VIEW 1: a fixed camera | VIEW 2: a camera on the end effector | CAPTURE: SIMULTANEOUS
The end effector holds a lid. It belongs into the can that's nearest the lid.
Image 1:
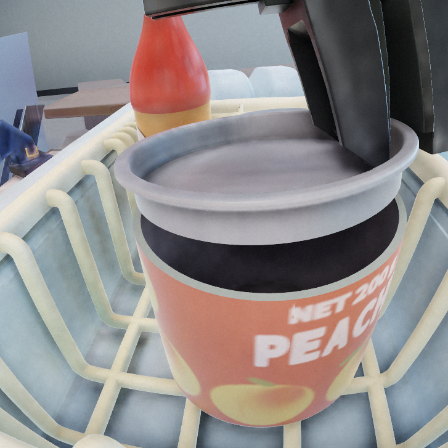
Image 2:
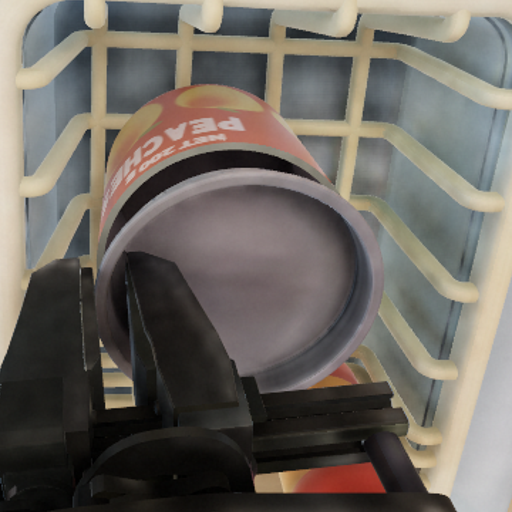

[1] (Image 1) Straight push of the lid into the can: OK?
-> Not yet. Swing the lid's back end 3 degrees to the right and 6 degrees toward the viewer, pivoting on its leading end. Then push it straight in.
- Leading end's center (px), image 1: x=267, y=175
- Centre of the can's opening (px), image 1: x=269, y=201
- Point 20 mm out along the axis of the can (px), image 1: x=267, y=119
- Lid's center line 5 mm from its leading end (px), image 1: x=265, y=154
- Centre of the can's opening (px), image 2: x=227, y=265
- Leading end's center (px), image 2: x=233, y=279
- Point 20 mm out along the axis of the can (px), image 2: x=239, y=311
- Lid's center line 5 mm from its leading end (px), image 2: x=237, y=292
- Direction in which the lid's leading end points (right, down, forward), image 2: [-0.07, -0.47, 0.88]
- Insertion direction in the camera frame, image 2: [-0.03, -0.38, 0.93]
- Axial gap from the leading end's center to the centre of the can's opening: 6.9 mm
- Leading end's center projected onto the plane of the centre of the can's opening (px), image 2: x=229, y=265
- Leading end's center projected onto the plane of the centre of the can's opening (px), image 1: x=267, y=201
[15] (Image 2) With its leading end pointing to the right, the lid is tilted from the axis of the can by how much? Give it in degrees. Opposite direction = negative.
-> -1
